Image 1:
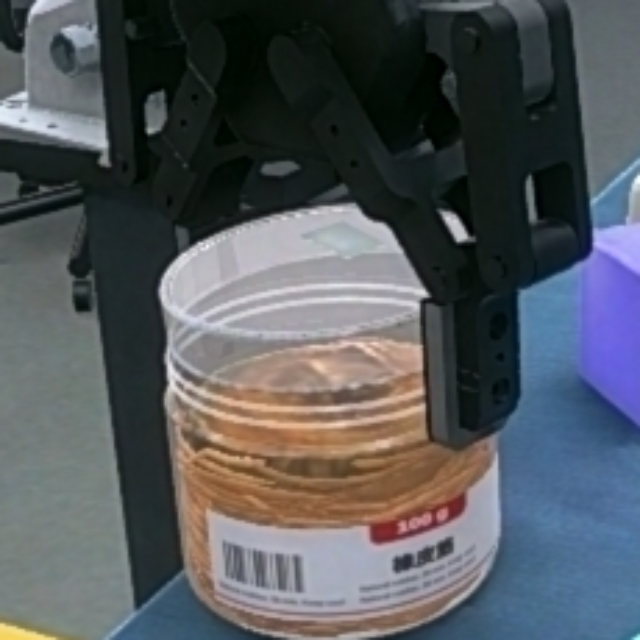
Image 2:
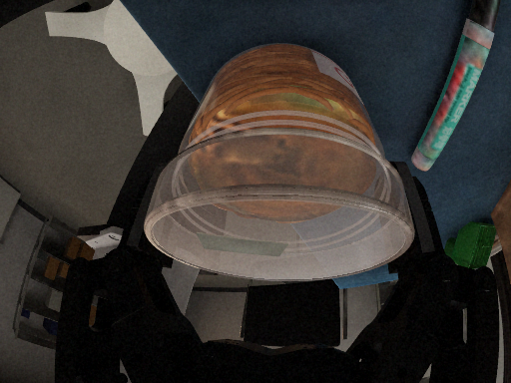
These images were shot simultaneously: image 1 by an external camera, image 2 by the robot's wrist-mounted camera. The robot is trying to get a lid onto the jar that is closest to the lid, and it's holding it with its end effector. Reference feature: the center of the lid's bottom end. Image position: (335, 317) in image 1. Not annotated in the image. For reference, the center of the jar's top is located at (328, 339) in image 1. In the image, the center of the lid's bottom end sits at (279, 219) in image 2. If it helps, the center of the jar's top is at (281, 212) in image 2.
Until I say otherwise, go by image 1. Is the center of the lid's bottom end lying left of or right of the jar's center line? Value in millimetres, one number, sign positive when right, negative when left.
+2.2
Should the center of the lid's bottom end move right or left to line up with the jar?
Left
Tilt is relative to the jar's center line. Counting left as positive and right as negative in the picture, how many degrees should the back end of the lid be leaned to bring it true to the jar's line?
-3.6°
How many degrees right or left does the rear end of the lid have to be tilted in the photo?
3.6° right.
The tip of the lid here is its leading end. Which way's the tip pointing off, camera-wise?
Away from the camera.
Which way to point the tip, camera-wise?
Toward the camera.
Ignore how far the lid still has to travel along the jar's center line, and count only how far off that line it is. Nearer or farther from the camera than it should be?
farther
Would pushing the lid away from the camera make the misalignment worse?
Yes
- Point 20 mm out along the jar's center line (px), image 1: (323, 263)
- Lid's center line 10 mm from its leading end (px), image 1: (330, 280)
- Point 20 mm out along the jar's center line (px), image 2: (279, 265)
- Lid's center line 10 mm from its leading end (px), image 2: (278, 247)
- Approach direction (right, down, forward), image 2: [0.07, -0.81, 0.58]
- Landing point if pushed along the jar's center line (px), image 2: (279, 207)
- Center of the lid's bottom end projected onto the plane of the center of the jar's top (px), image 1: (337, 335)
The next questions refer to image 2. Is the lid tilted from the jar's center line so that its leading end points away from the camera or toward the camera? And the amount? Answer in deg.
Toward, 4.2°
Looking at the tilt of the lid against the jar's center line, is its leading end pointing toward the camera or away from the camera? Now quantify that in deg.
Toward, 4.2°
